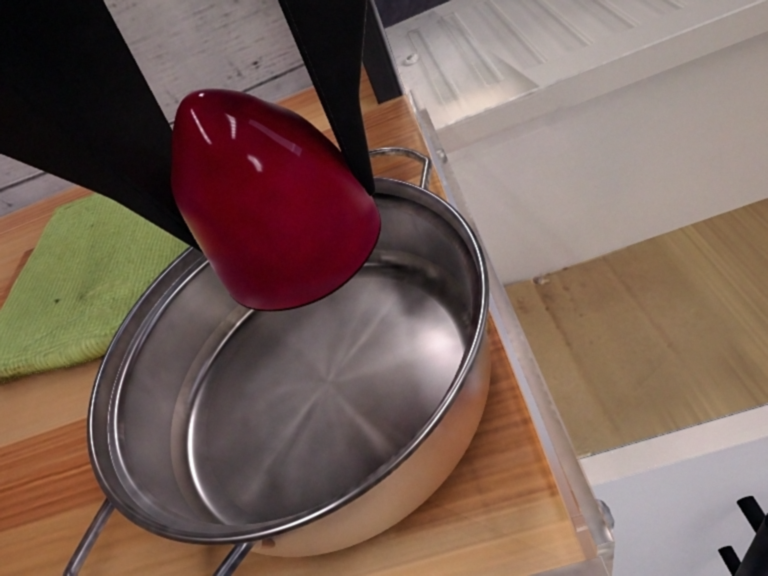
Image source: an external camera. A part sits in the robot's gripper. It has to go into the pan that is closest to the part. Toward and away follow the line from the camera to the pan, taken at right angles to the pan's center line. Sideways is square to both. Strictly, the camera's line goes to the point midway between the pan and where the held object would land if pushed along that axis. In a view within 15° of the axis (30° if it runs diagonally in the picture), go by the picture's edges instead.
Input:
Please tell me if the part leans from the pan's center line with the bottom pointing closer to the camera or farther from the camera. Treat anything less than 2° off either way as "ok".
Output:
farther
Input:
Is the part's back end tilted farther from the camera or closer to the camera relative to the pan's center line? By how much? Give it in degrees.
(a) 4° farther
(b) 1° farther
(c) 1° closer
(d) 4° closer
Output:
d
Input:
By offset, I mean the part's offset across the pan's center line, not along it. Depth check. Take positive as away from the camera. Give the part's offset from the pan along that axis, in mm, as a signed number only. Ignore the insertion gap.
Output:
+14
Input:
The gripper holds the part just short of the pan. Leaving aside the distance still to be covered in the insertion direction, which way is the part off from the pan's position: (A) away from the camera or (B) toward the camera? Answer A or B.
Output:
A
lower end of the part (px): (301, 244)
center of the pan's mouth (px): (276, 313)
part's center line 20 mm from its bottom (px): (263, 186)
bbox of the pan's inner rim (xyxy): [92, 179, 478, 530]
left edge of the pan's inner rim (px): (92, 438)
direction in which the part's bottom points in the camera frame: [0.31, 0.59, 0.74]
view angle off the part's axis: 51°
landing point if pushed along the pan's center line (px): (305, 251)
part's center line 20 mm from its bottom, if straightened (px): (262, 182)
